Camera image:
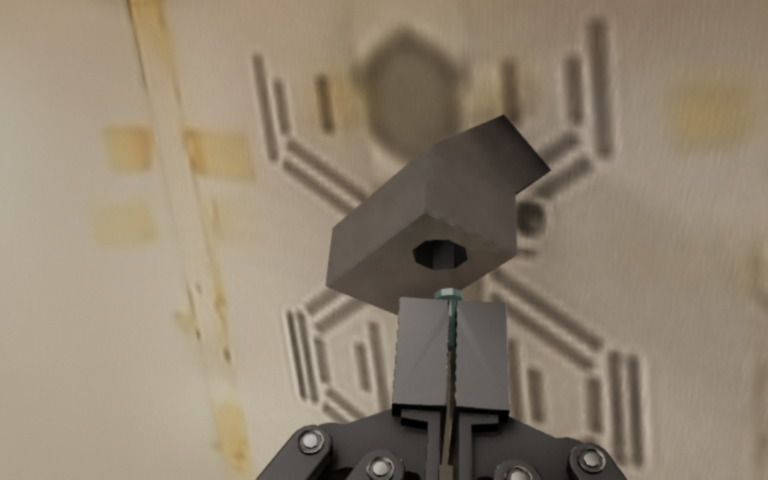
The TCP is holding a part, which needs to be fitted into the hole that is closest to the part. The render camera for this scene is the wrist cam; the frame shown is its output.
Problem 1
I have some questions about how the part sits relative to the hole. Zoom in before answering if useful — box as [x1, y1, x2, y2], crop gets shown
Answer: [360, 180, 550, 370]
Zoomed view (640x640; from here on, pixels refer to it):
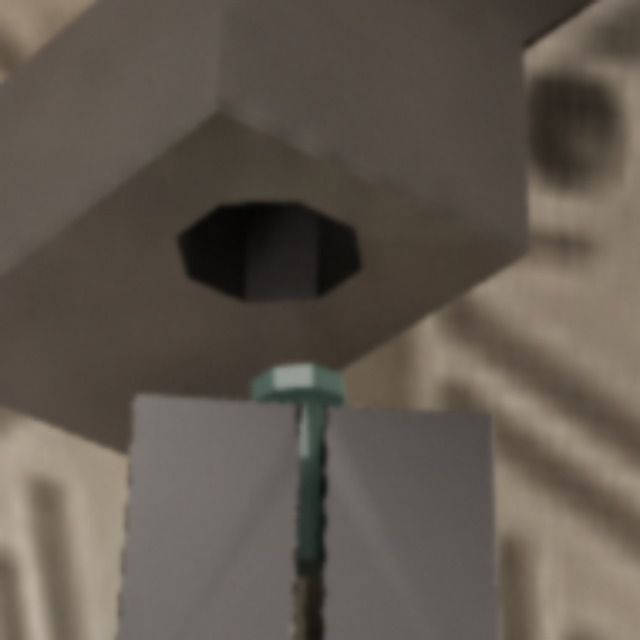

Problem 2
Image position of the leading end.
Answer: (297,377)

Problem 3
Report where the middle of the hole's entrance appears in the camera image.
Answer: (269,253)

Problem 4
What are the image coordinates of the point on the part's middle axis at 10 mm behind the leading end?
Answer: (307,567)

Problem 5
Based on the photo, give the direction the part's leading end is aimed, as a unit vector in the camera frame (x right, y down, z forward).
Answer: [0.00, -0.87, 0.50]

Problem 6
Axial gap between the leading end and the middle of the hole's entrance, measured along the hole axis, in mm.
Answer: 7.2 mm

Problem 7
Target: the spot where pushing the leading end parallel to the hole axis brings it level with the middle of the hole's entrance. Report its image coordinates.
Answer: (301,256)

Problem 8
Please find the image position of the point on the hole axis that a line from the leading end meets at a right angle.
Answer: (265,374)

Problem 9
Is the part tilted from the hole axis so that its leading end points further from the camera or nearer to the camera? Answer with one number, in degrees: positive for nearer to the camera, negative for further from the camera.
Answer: 5

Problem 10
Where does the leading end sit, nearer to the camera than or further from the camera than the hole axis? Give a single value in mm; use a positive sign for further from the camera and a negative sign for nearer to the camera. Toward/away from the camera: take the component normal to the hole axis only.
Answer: 0.2

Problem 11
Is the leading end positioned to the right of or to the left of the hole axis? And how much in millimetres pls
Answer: 1.6 mm right

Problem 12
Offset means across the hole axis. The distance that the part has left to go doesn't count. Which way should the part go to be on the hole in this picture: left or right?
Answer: left

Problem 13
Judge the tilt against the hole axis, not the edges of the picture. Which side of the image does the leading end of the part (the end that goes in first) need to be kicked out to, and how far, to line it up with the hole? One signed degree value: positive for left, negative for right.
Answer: -4°

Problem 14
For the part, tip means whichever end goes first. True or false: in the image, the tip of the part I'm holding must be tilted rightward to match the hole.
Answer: True

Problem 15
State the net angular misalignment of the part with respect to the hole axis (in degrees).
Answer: 6
